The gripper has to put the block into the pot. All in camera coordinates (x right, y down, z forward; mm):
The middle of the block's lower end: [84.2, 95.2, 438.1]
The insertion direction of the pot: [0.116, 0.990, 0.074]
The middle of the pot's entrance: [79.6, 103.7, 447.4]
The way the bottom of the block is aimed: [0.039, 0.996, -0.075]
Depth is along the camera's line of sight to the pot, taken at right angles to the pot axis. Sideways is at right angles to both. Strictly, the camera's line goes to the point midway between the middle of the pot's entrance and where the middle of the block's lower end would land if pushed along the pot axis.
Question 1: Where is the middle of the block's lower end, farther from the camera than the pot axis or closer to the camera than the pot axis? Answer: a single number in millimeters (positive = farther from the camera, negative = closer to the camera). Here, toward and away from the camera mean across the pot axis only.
-7.7
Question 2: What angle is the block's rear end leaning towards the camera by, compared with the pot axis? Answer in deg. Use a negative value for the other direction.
-9
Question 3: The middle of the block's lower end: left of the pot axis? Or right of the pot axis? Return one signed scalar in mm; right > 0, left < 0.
6.9
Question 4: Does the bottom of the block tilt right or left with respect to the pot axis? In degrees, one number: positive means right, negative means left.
-3
